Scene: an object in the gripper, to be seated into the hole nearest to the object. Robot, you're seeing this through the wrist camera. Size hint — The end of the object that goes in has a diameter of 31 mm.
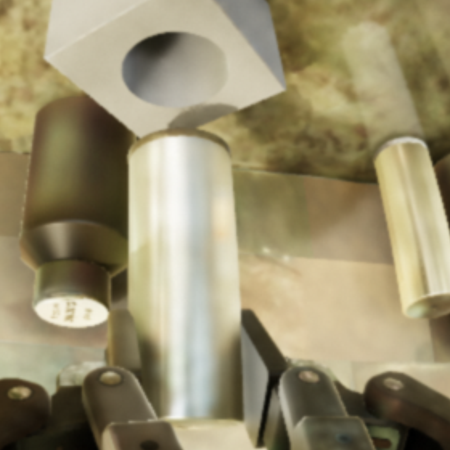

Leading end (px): (179, 155)
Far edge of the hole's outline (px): (177, 107)

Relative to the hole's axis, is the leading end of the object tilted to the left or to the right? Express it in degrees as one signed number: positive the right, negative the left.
-0.6

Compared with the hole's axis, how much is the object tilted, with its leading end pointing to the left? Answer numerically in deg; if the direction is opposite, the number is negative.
0.6
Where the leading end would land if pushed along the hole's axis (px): (177, 104)
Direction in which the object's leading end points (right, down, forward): [0.03, -0.93, 0.36]

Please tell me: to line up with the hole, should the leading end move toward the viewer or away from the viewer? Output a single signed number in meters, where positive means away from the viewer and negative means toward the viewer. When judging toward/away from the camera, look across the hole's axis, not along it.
-0.0150

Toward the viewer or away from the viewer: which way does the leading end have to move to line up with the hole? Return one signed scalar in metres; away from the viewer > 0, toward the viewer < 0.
-0.0150

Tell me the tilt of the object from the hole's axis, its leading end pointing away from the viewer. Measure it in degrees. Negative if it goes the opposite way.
-6.6
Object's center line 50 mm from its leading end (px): (184, 315)
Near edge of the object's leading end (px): (178, 126)
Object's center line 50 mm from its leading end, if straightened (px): (182, 308)
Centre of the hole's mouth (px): (175, 71)
